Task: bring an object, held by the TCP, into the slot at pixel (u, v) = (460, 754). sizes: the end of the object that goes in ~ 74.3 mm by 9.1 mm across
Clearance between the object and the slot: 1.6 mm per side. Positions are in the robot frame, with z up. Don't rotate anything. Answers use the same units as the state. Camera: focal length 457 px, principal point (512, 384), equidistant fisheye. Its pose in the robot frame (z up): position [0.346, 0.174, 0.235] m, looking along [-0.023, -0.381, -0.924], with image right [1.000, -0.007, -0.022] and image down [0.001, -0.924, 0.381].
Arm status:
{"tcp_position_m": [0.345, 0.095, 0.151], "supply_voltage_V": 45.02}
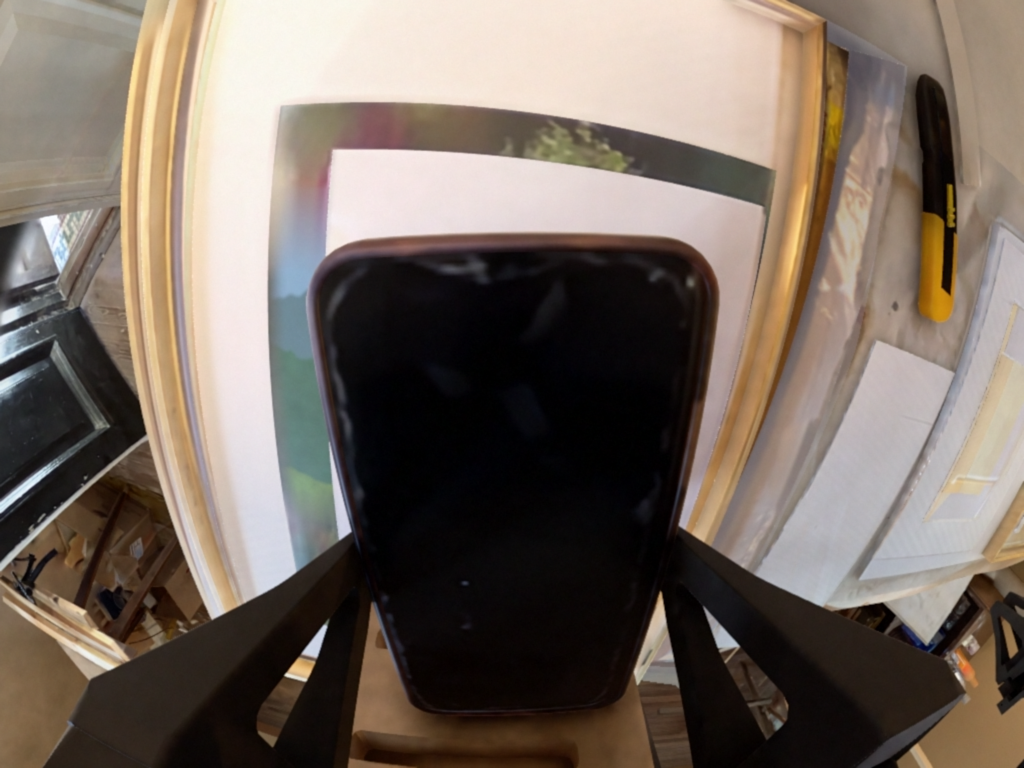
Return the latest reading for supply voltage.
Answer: 45.02 V
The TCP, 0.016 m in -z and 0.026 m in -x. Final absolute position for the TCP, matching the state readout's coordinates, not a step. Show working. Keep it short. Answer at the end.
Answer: Now at [0.345, 0.095, 0.151]
Move by [-0.026, 0.000, -0.016]
x: 0.345 - 0.026 = 0.319
y: 0.095 + 0.000 = 0.095
z: 0.151 - 0.016 = 0.135
=> [0.319, 0.095, 0.135]
